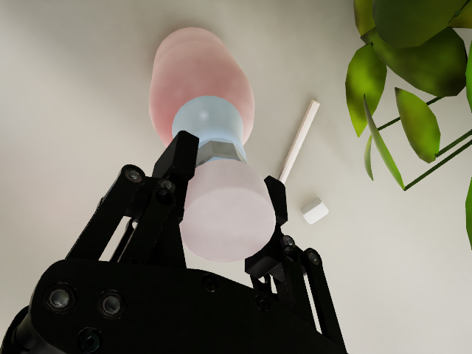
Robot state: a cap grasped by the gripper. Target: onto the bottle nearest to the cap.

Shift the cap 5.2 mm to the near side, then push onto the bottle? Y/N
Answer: No. That move goes the wrong way. Swing the cap's rear end 2° right and 4° to the near side, pivoting on its leading end. Move the cap 5.2 mm to the far side. Then push it straight on.
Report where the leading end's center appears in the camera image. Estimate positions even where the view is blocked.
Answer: [223, 198]
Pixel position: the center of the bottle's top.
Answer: [220, 181]
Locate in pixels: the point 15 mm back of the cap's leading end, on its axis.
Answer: [227, 225]
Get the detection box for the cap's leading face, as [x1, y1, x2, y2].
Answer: [177, 159, 267, 233]
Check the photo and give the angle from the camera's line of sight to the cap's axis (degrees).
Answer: 35°
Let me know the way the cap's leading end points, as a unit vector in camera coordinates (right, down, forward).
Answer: [-0.12, -0.52, 0.85]
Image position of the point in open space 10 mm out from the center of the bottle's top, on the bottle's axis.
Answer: [223, 194]
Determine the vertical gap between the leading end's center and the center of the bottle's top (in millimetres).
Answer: 21.5 mm
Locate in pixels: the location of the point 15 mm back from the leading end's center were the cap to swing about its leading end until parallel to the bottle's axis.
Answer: [228, 222]
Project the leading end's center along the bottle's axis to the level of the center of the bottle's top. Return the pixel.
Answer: [216, 170]
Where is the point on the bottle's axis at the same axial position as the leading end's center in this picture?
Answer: [227, 210]
